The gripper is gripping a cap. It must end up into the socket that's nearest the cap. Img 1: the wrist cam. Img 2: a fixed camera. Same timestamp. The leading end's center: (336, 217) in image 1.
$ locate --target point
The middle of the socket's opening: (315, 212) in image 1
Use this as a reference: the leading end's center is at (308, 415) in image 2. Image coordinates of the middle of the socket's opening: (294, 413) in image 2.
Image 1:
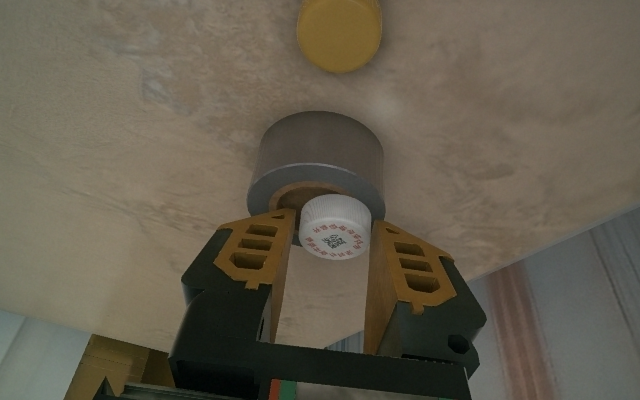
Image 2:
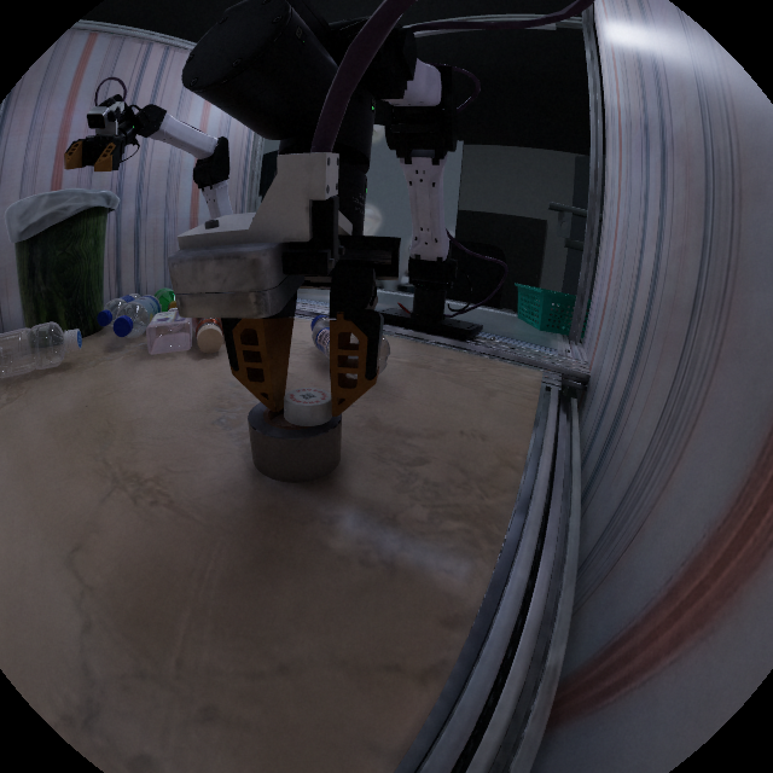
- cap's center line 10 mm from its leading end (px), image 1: (334, 235)
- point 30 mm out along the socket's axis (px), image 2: (293, 368)
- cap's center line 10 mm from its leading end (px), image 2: (308, 400)
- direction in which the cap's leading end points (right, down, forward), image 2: [-0.08, 0.93, 0.35]
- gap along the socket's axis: 0.5 mm
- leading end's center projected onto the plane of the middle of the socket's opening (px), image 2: (308, 415)
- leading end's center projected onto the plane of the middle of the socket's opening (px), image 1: (336, 216)
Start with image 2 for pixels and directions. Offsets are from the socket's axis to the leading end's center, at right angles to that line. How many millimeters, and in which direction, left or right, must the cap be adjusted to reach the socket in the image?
8.6 mm, left
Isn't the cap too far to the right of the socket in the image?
Yes
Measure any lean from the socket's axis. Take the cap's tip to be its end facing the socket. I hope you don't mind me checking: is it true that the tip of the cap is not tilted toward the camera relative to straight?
No
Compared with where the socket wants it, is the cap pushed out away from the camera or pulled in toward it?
Pulled in
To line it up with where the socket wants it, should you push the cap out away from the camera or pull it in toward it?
Push out
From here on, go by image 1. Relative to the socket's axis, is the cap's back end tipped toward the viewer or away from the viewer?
toward
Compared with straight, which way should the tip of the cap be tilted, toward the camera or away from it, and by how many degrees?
Toward the camera, 2°
